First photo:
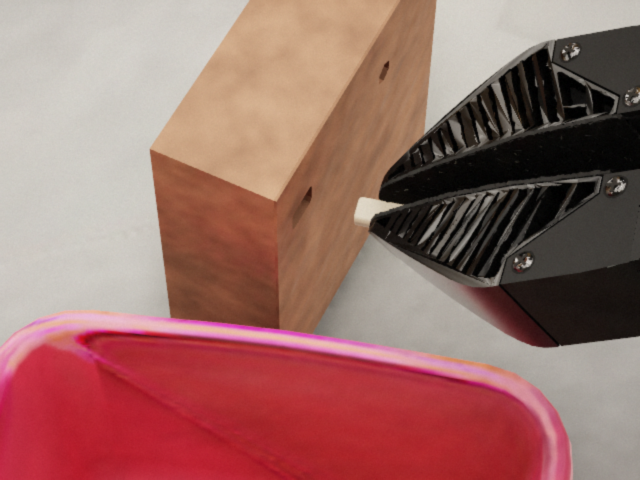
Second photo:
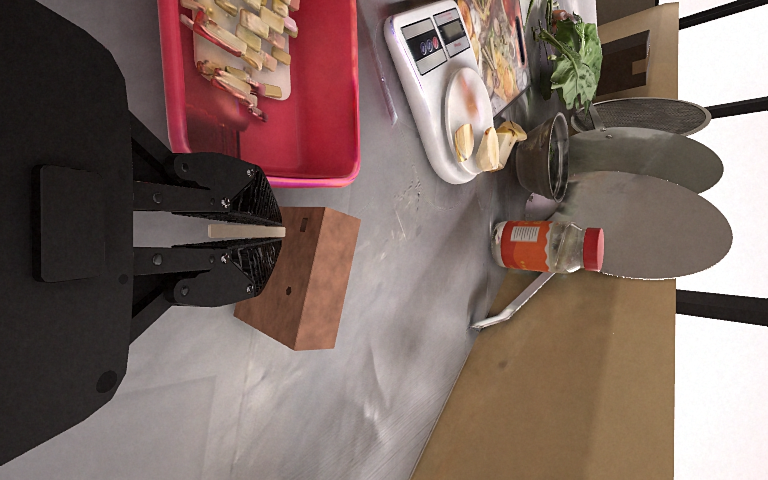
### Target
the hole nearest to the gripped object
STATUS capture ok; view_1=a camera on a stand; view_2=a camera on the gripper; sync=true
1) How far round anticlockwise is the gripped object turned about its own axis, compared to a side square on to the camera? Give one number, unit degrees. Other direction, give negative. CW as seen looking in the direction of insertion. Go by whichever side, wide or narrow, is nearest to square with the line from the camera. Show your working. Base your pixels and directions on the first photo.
Across its leading end, its midline runs from [353, 221] to [359, 199]
Square to the camera, that would run from [353, 224] to [358, 197]
So it's rolled about 32° clockwise
Answer: -32
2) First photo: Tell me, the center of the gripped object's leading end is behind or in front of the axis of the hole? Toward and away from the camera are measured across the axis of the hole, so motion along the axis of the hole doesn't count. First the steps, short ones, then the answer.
The first photo: leading end at [356, 210], hole at [302, 208]
The second photo: leading end at [284, 231], hole at [303, 224]
Let g be the gap along the axis, d the offset away from the first photo's camera, and s the offset downward in the first photo
s ≈ -4.3 mm
In the first photo it looks 12.1 mm out along the axis: 0.97 g + 0.25 d = 12.1
In the second photo it looks 8.0 mm across the axis (down is positive): 0.61 d - 0.79 s = 8.0
Solving: g = 10.5 mm, d = 7.5 mm
Answer: Behind
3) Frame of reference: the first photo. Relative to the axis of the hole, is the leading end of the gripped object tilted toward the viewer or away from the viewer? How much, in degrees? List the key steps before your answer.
If it were straight, the gripped object would be seen about 77° from end-on
It's seen about 82° from end-on
Its back end leans 82 - 77 = 5° away from the viewer, so its leading end points toward the viewer
Answer: Toward, 5°
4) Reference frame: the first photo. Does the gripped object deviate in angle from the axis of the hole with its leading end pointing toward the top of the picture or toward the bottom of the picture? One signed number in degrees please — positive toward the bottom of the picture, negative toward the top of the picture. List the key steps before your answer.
Leading end at [356, 210]
10 mm back along its center line: [397, 218]
If it were straight, that would be at [394, 226]
The difference has a component of 8.4 px toward the top of the picture
At about 4.23 px/mm, that's 8.4 / 4.23 = 2.0 mm
Its back end leans asin(2.0 / 10) = 12° that way, so its leading end points toward the bottom of the picture
Answer: 12
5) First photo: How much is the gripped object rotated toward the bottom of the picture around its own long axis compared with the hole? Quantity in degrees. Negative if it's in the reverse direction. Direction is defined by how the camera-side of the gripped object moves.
1
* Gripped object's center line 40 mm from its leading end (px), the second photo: [220, 230]
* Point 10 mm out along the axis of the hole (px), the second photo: [291, 221]
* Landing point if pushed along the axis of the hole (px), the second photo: [297, 235]
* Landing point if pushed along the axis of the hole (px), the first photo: [316, 194]
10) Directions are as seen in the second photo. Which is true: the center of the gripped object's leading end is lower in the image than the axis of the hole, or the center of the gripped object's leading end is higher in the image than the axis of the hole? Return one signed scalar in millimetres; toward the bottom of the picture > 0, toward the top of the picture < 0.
7.9
